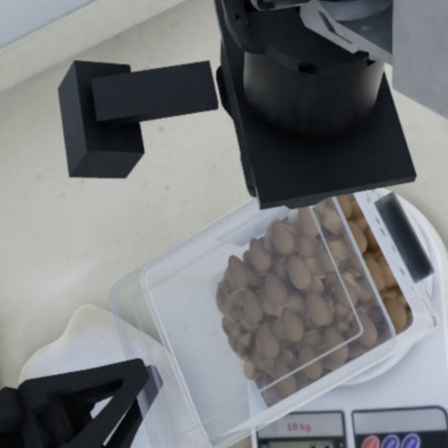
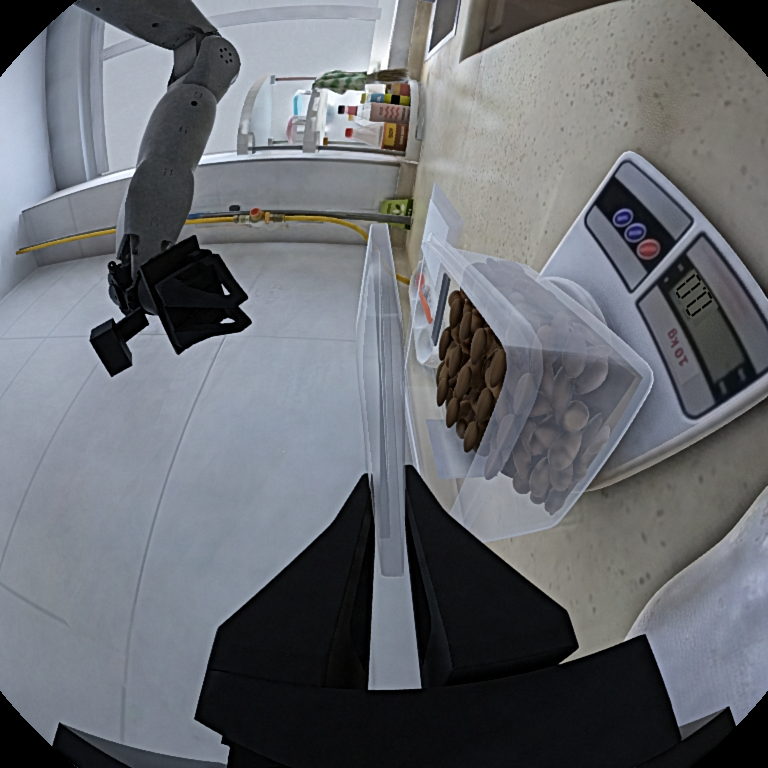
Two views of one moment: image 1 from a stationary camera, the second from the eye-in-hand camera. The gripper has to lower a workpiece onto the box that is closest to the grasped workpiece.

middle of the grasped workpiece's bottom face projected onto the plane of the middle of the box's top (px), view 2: (435, 375)
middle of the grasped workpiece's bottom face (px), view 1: (247, 316)
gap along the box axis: 21.1 mm
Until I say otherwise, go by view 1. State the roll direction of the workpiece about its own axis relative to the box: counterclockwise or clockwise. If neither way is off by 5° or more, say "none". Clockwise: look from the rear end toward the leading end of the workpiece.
none
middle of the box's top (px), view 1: (272, 297)
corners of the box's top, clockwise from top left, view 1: (139, 273), (335, 151), (422, 324), (207, 446)
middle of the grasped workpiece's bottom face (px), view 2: (395, 372)
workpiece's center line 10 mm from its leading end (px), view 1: (239, 313)
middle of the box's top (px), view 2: (429, 375)
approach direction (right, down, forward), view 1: [0.39, 0.23, 0.89]
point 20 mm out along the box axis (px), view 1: (258, 296)
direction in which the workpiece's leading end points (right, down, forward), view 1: [0.41, 0.38, 0.83]
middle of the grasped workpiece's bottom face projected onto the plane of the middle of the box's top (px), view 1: (262, 317)
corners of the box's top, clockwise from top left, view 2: (423, 236), (518, 357), (429, 561), (399, 380)
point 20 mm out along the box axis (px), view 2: (393, 372)
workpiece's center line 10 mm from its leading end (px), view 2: (375, 373)
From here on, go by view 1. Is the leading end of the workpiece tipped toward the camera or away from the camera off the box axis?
toward
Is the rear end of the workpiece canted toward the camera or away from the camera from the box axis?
away
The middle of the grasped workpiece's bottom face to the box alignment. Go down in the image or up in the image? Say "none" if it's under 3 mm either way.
up
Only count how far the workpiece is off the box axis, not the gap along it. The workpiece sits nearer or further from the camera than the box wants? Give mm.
Further, 5.7 mm.
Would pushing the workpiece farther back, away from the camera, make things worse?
Yes
